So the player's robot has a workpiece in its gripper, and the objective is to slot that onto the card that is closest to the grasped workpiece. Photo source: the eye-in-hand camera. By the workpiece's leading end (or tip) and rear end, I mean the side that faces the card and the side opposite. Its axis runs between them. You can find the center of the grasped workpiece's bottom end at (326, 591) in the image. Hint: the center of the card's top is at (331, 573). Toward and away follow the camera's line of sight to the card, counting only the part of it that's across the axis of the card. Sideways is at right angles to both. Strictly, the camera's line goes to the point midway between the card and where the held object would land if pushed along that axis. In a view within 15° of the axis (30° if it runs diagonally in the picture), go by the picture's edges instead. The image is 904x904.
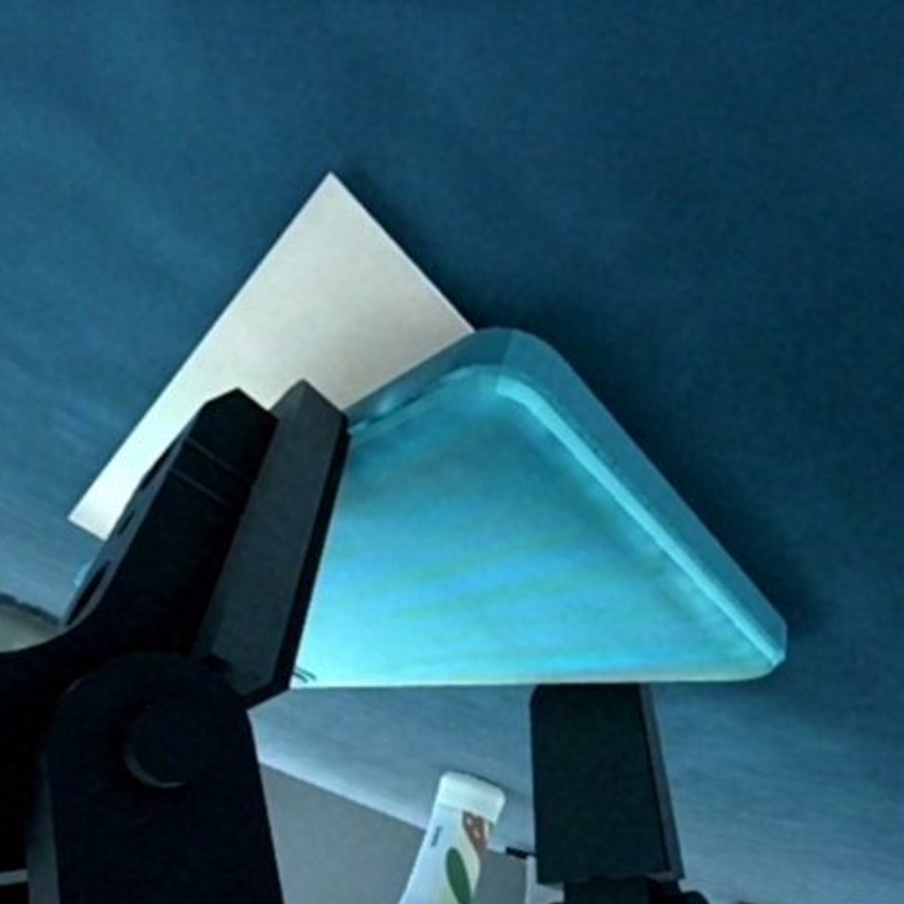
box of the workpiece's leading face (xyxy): [84, 324, 769, 668]
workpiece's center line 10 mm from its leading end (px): (308, 632)
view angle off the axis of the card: 68°
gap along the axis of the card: 4.2 mm
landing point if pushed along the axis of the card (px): (333, 574)
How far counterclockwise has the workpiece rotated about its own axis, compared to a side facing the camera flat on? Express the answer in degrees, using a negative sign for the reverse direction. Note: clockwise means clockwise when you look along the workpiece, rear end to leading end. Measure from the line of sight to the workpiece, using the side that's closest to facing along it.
-25
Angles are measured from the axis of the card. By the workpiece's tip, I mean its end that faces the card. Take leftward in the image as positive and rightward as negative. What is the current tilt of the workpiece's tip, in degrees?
3°
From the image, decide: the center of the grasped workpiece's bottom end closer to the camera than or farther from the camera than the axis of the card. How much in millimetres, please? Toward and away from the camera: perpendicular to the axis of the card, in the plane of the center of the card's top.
0.0 mm
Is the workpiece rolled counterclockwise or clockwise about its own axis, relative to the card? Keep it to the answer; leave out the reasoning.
clockwise
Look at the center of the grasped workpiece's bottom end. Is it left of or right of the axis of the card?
right
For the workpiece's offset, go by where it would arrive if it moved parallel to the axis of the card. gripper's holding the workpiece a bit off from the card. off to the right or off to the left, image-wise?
to the right
